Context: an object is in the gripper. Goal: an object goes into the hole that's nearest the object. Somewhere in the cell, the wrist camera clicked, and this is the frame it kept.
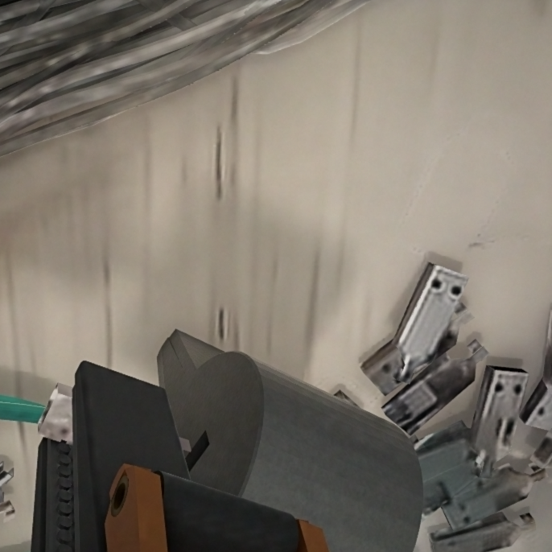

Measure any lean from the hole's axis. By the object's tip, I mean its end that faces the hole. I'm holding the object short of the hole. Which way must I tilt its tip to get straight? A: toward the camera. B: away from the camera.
B
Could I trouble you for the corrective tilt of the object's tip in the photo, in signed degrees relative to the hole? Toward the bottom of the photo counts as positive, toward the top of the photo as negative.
+4.8°
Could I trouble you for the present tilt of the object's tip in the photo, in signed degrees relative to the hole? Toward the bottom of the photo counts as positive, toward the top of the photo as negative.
-4.8°
